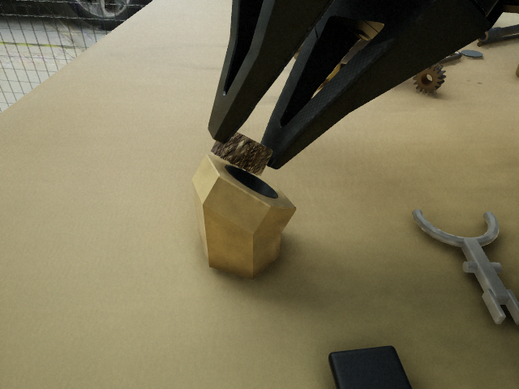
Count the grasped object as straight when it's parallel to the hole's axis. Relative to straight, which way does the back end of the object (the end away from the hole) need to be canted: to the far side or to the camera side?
Camera side

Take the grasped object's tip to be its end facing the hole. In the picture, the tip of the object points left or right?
right

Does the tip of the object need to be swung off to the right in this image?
No.

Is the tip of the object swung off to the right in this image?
Yes.

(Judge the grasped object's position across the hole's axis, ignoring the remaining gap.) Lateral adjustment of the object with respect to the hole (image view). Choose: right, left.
Right

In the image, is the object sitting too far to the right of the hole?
No

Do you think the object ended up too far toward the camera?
Yes

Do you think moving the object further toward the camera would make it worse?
Yes
